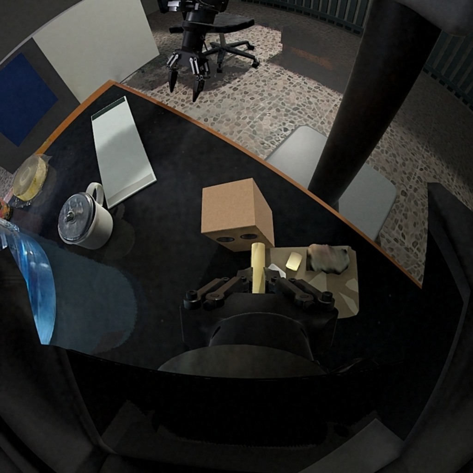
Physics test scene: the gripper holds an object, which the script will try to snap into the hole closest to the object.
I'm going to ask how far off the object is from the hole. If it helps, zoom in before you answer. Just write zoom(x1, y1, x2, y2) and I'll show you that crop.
zoom(210, 200, 310, 300)
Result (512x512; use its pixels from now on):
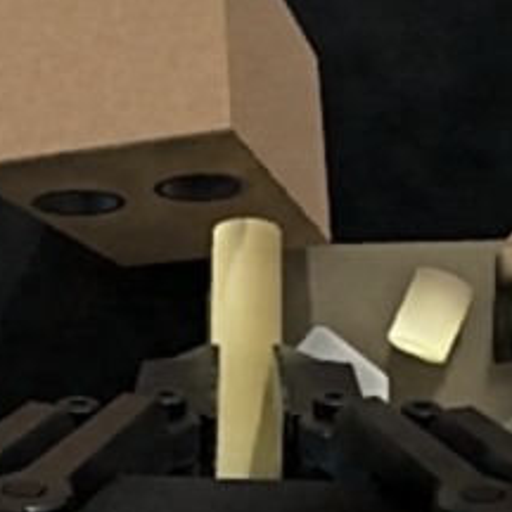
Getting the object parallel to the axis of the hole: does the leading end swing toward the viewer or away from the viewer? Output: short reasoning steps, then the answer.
If it were straight, the object would be seen about 76° from end-on
It's seen about 68° from end-on
Its tail end leans 76 - 68 = 8° toward the viewer, so its leading end points away from the viewer
Answer: toward
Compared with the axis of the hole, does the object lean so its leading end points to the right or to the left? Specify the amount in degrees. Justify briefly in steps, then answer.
Leading end at (246, 230)
50 mm back along its center line: (244, 469)
If it were straight, that would be at (257, 472)
The difference has a component of 13.2 px to the left
At about 5.08 px/mm, that's 13.2 / 5.08 = 2.6 mm
Its tail end leans asin(2.6 / 50) = 3° that way, so its leading end points to the right
Answer: right, 3 deg
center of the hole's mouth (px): (202, 187)
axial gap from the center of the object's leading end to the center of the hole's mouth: 9.6 mm
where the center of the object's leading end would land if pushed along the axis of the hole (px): (244, 186)
